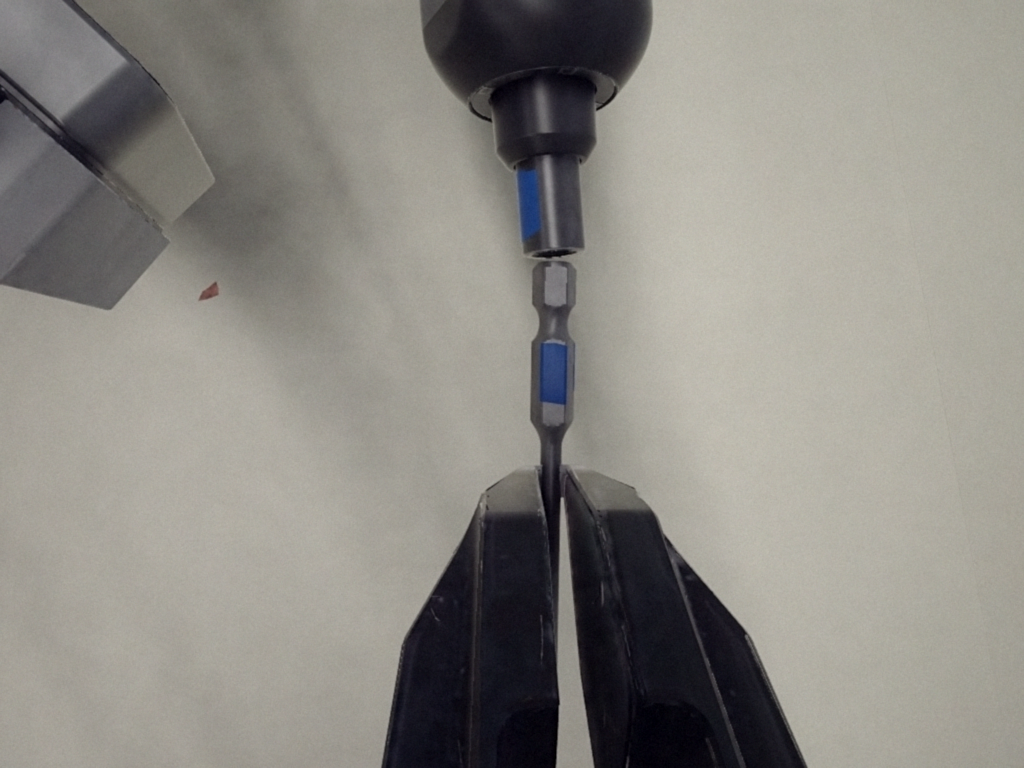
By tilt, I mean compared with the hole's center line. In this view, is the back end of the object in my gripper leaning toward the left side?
Yes

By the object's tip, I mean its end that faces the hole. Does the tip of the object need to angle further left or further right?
Further left

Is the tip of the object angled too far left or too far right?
Too far right
